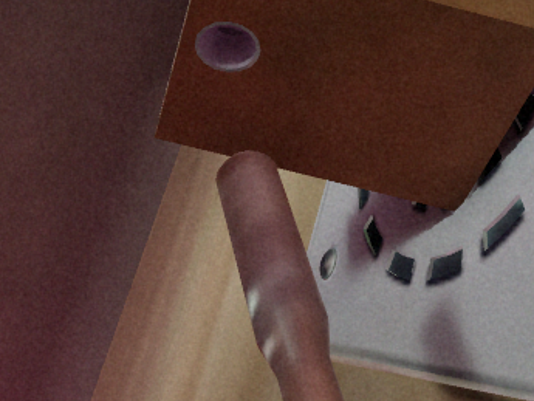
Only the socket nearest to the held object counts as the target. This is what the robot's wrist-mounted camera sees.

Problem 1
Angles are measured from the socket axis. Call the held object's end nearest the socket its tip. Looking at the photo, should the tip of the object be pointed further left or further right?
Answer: It should be pointed further right.
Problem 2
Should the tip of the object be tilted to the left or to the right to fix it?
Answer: The tip should be tilted to the right.
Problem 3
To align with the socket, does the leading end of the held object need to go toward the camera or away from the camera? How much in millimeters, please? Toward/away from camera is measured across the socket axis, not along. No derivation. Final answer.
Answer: 2.9 mm toward
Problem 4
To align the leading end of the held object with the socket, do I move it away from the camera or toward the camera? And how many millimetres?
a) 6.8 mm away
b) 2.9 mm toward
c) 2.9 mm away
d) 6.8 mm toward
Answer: b
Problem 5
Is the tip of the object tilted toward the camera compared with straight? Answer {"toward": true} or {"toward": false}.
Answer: {"toward": false}
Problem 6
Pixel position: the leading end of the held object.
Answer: (245, 171)
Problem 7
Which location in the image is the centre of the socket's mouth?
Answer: (227, 47)
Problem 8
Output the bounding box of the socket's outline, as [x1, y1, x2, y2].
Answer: [198, 24, 256, 69]
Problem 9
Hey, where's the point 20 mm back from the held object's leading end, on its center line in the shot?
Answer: (271, 258)
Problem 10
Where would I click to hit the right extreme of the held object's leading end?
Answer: (275, 170)
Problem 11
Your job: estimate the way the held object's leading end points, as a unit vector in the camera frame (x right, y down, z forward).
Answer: [-0.21, -0.50, 0.84]
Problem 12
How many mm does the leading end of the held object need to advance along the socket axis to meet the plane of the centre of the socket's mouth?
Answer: 28.9 mm
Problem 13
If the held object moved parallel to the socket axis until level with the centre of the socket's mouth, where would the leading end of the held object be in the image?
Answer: (259, 63)
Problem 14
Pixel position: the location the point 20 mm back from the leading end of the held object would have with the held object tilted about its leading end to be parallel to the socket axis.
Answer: (232, 267)
